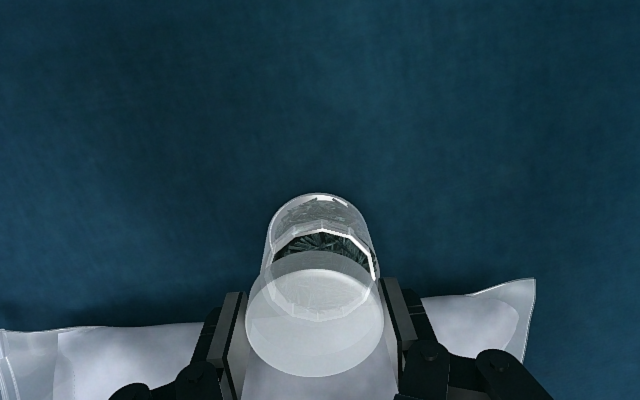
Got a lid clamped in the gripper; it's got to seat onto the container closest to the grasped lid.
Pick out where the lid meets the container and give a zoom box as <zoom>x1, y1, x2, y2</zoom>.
<zoom>200, 190, 390, 380</zoom>
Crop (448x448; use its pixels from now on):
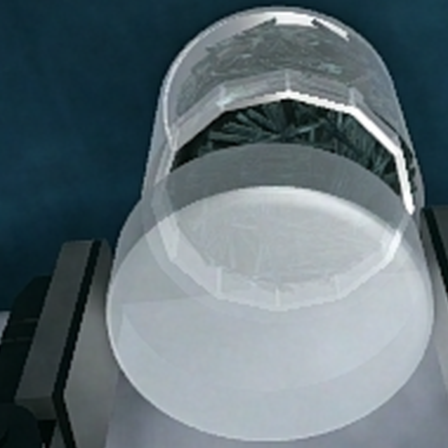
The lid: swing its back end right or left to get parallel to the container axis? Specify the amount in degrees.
0 deg
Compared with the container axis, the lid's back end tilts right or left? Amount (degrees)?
0 deg
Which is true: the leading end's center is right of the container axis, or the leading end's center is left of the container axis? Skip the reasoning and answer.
Left
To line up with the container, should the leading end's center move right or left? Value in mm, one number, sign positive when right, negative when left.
3.0
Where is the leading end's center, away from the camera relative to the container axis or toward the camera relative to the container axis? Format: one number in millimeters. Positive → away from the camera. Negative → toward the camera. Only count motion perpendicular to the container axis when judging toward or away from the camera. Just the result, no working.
6.6
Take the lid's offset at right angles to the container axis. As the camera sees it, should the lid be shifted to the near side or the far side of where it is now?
the near side
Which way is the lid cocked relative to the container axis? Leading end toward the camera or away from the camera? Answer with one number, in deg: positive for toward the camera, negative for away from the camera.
1
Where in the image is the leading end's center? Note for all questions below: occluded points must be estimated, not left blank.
(269, 274)
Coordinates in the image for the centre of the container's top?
(283, 207)
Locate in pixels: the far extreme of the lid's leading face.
(275, 390)
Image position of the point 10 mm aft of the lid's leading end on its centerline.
(270, 314)
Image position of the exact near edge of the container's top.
(278, 92)
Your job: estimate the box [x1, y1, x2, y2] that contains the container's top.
[154, 94, 408, 309]
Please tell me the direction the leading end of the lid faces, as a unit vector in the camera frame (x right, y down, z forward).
[-0.03, -0.42, 0.91]
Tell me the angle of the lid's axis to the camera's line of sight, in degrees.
39 deg
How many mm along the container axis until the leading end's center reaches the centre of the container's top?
10.7 mm
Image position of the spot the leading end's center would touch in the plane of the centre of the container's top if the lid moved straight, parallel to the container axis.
(268, 237)
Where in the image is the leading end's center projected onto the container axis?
(285, 243)
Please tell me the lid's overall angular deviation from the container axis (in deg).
1 deg
